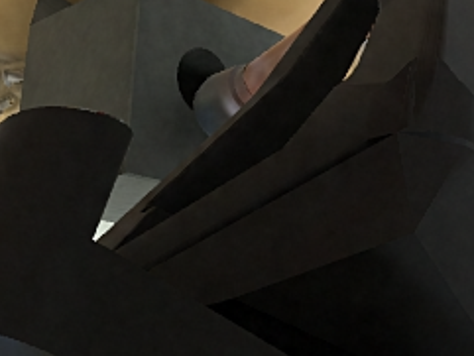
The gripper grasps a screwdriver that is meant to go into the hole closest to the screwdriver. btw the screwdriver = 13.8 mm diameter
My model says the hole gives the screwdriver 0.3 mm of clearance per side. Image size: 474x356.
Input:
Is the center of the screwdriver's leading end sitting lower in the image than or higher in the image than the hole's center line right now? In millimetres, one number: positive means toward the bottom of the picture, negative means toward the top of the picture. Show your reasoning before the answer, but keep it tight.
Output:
Leading end at (215, 117), hole at (204, 82)
Gap along the axis ≈ 3.7 mm
Pushed straight in, it lands at (202, 120)
Its miss has a component of 36.4 px toward the bottom of the picture
Scale that way ≈ 4.96 px/mm
Offset = 36.4 / 4.96 = 7.3 mm
So: 7.3

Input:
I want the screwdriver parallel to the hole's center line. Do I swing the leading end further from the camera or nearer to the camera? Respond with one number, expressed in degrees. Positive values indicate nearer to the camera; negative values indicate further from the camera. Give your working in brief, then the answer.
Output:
Leading end at (215, 117)
10 mm back along its center line: (245, 95)
If it were straight, that would be at (250, 107)
The difference has a component of 0.8 px nearer to the camera
At about 3.6 px/mm, that's 0.8 / 3.6 = 0.2 mm
Its back end leans asin(0.2 / 10) = 1° that way, so its leading end points further from the camera
So: 1

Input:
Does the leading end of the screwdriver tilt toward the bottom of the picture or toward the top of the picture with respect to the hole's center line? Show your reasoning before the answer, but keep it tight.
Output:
Leading end at (215, 117)
10 mm back along its center line: (245, 95)
If it were straight, that would be at (250, 107)
The difference has a component of 12.7 px toward the top of the picture
At about 5.26 px/mm, that's 12.7 / 5.26 = 2.4 mm
Its back end leans asin(2.4 / 10) = 14° that way, so its leading end points toward the bottom of the picture
So: down

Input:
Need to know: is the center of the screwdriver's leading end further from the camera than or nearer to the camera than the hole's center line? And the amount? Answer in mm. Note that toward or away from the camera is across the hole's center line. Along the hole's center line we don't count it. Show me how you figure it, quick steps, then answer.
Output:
Leading end at (215, 117), hole at (204, 82)
Gap along the axis ≈ 3.7 mm
Pushed straight in, it lands at (202, 120)
Its miss has a component of 13.0 px nearer to the camera
Scale that way ≈ 3.56 px/mm
Offset = 13.0 / 3.56 = 3.7 mm
So: nearer, 3.7 mm
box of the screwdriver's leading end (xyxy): [190, 90, 239, 144]
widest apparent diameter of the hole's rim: 71 px
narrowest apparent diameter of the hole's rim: 50 px
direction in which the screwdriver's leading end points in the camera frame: [-0.61, 0.43, 0.67]
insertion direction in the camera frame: [-0.72, 0.21, 0.67]
